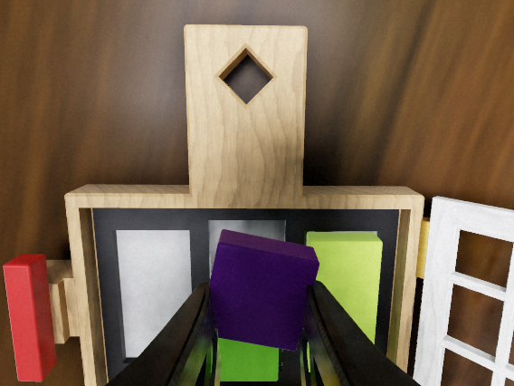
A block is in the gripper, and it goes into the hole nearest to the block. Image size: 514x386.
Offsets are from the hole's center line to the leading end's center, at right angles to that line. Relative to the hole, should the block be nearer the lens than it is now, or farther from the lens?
Farther
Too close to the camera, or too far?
Too close.
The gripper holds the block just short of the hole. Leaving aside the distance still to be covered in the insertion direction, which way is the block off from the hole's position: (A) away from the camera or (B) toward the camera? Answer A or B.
B
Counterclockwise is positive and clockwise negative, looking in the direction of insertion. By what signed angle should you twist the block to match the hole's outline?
+12.2°
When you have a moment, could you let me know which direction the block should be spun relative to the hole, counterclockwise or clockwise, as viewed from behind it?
Counterclockwise
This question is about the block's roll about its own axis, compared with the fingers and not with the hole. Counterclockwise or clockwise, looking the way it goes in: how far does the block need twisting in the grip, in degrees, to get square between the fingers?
counterclockwise, 13.4 degrees
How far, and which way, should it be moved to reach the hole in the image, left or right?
4.2 mm left
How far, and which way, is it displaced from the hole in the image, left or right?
4.2 mm right
